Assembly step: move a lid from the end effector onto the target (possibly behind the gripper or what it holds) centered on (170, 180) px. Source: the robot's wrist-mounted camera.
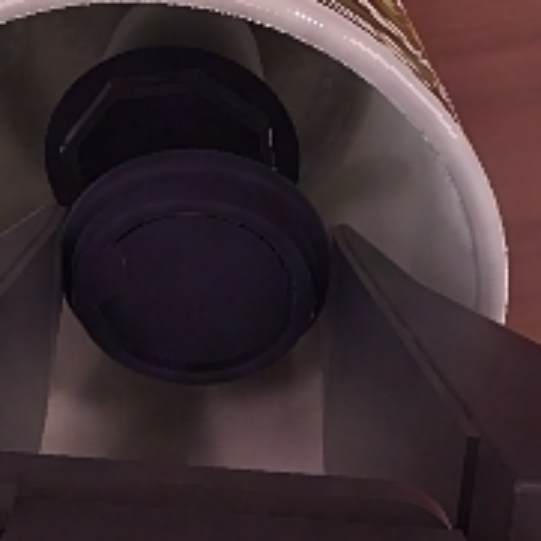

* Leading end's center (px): [195, 263]
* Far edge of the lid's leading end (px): [184, 363]
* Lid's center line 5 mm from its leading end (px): [193, 287]
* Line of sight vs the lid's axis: 38°
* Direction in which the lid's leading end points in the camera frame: [0.06, -0.58, 0.81]
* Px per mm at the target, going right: 7.4
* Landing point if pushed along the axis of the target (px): [198, 222]
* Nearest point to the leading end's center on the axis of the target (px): [165, 219]
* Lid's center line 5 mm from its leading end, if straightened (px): [193, 285]

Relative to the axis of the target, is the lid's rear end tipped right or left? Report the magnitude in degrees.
Right, 1°

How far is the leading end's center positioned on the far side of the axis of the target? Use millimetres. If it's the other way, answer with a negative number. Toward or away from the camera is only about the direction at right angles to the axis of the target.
6.4

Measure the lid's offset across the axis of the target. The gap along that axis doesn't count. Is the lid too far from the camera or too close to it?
Too far from the camera, by 6.4 mm.

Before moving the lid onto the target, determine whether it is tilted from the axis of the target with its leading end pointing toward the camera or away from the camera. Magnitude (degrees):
Toward, 4°

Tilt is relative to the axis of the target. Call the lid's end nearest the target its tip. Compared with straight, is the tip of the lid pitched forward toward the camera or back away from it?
The tip is pitched forward toward the camera.
